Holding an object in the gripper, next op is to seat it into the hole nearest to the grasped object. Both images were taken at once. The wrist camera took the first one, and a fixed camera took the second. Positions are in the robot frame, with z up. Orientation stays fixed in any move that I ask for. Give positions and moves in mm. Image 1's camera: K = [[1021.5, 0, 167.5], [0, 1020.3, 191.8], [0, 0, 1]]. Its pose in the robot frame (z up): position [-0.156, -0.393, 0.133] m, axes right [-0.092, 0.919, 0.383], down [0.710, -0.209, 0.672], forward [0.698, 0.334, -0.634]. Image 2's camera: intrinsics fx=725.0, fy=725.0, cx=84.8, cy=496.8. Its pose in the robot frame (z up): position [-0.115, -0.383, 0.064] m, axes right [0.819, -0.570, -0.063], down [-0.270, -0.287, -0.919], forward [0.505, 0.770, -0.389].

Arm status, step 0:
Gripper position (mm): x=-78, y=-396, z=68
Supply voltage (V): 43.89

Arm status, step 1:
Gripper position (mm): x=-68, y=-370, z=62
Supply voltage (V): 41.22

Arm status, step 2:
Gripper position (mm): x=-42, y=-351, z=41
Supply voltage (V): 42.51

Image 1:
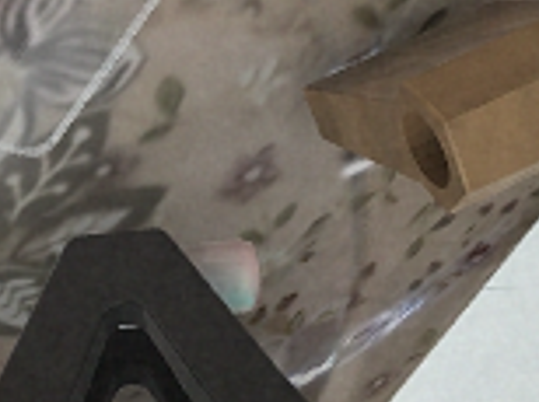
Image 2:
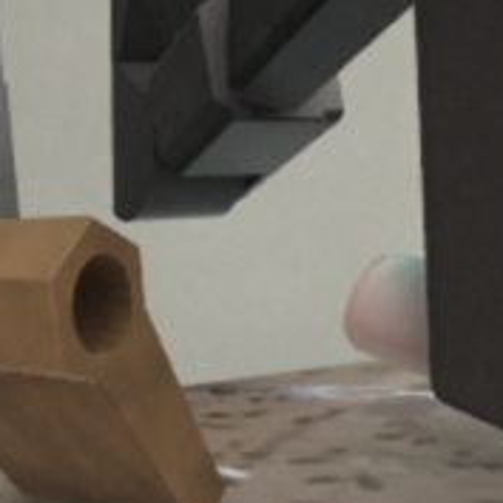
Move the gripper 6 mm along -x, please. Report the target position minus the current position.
x=-6, y=0, z=0
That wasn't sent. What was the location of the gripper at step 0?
x=-78, y=-396, z=68
